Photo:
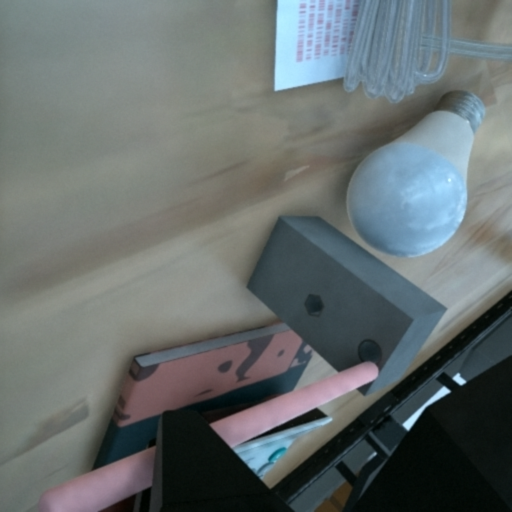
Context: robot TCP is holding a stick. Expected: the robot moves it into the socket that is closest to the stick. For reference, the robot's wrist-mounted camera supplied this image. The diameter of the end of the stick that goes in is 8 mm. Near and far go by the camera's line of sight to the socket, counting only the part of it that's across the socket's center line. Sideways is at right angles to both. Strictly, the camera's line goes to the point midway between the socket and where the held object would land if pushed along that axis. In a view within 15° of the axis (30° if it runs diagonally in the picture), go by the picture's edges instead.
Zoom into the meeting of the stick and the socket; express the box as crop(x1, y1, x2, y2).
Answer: crop(320, 300, 420, 400)
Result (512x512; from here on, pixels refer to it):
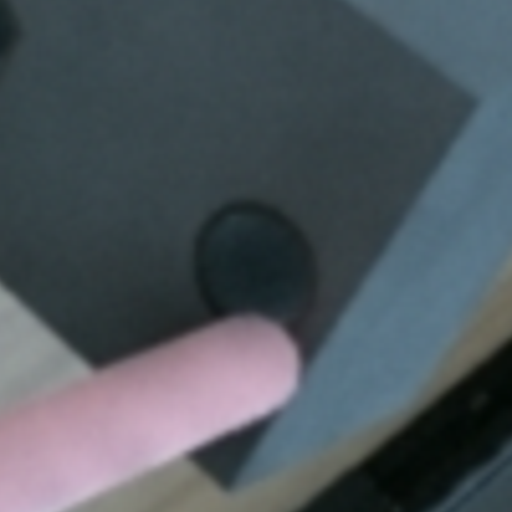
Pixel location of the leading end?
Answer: (264, 358)
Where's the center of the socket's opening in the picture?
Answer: (254, 271)
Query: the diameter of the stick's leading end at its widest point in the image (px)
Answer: 98 px
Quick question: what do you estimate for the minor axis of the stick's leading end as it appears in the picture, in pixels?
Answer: 79 px
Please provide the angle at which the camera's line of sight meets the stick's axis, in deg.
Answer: 32°
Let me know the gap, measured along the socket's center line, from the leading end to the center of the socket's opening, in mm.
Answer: 2 mm
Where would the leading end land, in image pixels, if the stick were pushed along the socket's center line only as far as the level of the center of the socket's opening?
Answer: (275, 353)
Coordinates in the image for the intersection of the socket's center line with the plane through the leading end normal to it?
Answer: (243, 275)
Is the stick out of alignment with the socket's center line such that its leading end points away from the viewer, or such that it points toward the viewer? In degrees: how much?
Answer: 0°
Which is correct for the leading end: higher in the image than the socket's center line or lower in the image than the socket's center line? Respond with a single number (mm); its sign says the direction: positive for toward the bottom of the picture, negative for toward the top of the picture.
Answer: 7
